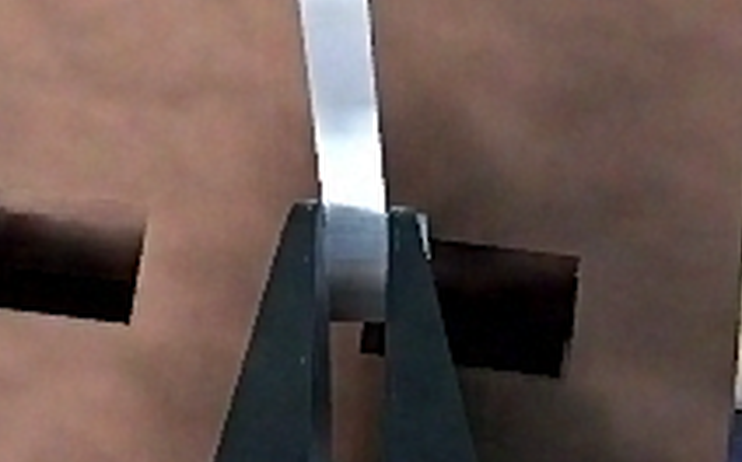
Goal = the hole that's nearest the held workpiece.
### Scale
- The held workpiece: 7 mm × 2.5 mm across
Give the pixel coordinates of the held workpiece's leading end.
[363, 301]
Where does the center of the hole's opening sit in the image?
[470, 304]
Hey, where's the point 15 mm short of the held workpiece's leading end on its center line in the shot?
[348, 154]
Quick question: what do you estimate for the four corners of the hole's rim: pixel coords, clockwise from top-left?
[375, 232], [580, 256], [568, 378], [359, 352]
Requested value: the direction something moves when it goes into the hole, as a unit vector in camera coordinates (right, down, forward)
[0.02, 0.40, 0.92]
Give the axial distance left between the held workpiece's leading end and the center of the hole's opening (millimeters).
3.5
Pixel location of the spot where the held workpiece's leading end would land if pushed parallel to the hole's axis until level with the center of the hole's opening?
[364, 318]
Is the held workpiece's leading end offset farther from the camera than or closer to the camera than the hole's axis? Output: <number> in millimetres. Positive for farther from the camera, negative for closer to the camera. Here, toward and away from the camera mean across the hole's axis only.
-0.7
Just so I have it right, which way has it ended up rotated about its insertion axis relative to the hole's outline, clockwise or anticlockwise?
Anticlockwise
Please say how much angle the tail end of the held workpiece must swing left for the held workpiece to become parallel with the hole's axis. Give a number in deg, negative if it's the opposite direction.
-1
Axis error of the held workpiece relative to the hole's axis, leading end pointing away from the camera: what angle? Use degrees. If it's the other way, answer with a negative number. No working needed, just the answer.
-12
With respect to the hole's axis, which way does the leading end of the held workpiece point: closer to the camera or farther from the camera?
closer
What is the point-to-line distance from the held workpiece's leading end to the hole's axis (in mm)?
5.8
